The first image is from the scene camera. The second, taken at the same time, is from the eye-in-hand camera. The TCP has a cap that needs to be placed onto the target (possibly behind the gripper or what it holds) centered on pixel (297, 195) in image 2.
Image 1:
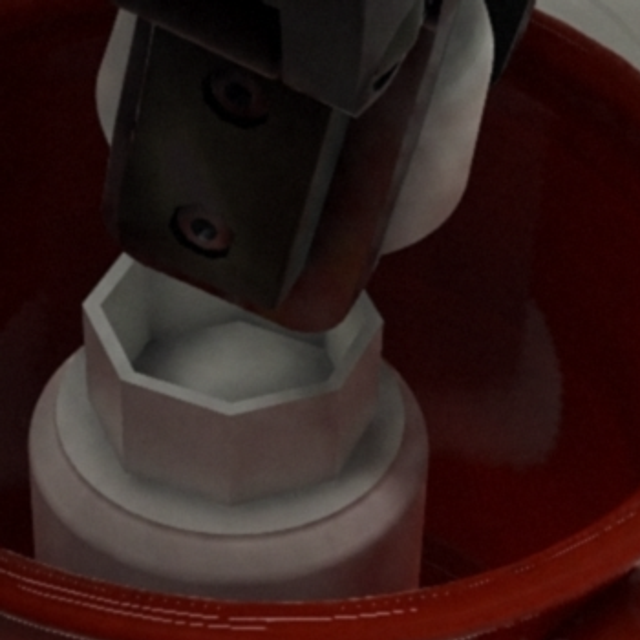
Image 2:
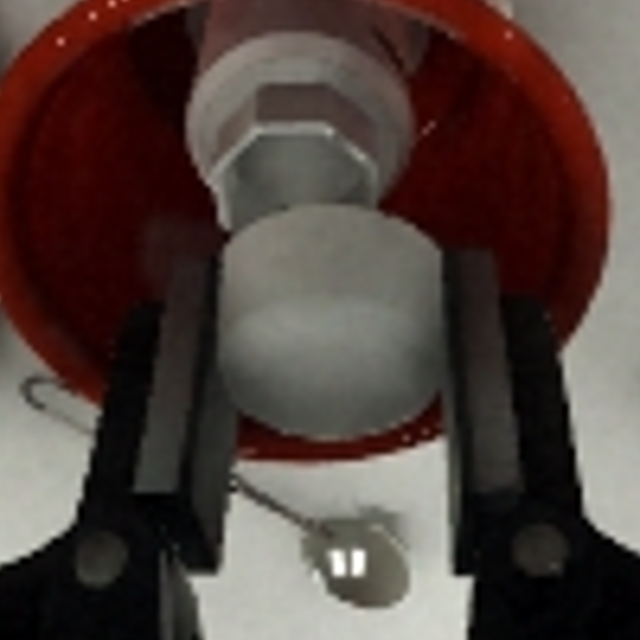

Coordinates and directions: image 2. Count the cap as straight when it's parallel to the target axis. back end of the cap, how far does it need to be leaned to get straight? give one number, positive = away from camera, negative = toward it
-11°
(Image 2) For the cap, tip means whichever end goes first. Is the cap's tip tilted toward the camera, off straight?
Yes.
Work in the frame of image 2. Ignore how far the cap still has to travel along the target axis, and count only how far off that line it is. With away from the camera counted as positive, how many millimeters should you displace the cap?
-2 mm
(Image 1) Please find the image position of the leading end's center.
(289, 122)
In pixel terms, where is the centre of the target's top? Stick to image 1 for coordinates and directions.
(237, 311)
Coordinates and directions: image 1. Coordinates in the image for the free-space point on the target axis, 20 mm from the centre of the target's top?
(239, 142)
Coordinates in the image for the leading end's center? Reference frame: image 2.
(333, 286)
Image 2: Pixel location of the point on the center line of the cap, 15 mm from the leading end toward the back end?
(330, 378)
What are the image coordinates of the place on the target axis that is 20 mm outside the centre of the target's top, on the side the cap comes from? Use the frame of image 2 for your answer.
(291, 279)
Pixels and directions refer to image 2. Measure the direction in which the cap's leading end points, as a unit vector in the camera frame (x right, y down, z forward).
[0.01, -0.77, 0.64]
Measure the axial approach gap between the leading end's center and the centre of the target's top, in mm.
19 mm
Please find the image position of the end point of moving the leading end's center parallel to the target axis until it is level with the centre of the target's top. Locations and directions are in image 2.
(334, 206)
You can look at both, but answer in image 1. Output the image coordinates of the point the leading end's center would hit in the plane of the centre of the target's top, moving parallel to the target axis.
(284, 283)
